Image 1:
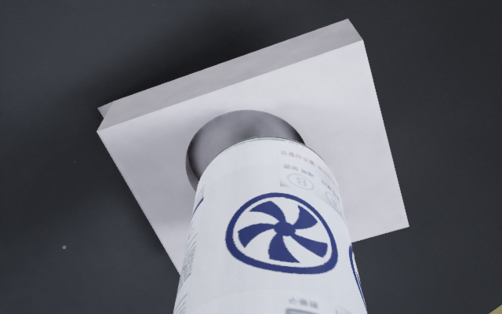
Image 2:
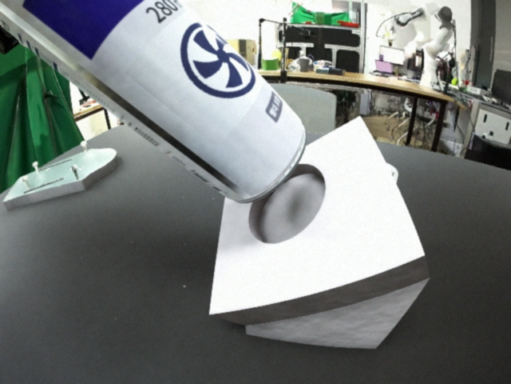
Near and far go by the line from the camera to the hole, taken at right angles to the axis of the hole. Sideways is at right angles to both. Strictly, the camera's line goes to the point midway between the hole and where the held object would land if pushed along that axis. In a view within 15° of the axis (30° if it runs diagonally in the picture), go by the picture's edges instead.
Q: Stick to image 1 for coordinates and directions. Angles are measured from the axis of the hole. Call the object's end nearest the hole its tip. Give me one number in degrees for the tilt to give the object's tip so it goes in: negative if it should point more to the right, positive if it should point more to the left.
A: +1.7°

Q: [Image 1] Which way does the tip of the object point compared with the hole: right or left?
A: Right

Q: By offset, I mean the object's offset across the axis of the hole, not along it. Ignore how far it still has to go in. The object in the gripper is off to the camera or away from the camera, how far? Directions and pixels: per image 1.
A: To the camera, 5.7 mm.

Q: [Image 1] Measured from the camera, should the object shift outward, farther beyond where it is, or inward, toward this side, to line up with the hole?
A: Outward

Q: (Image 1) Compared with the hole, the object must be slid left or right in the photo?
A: Left

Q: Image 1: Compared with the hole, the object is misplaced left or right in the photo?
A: Right
